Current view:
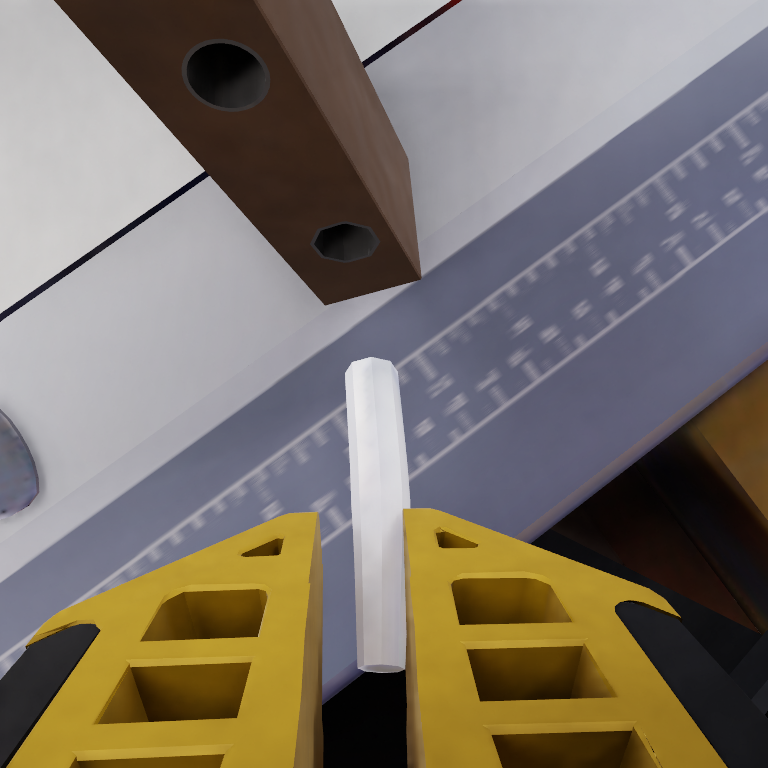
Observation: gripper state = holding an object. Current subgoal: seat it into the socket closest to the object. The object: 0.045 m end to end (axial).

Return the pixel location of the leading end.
(371, 371)
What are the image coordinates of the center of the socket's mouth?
(345, 242)
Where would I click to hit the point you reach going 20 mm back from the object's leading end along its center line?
(375, 487)
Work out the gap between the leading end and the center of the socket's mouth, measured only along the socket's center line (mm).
29.1 mm
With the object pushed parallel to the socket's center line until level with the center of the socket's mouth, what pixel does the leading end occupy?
(361, 227)
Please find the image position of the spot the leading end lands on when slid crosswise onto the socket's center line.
(353, 384)
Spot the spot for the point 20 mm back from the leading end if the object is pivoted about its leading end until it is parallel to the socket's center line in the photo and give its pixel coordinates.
(379, 491)
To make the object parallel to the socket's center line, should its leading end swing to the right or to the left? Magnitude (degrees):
left, 2°
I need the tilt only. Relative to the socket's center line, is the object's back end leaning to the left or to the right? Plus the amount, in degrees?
left, 2°
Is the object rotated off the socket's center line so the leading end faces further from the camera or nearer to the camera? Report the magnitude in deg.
further, 6°
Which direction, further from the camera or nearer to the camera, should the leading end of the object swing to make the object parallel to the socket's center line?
nearer
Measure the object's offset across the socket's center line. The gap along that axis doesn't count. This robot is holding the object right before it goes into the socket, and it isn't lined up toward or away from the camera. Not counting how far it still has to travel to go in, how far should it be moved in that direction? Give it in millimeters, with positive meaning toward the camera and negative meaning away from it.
-4.3 mm
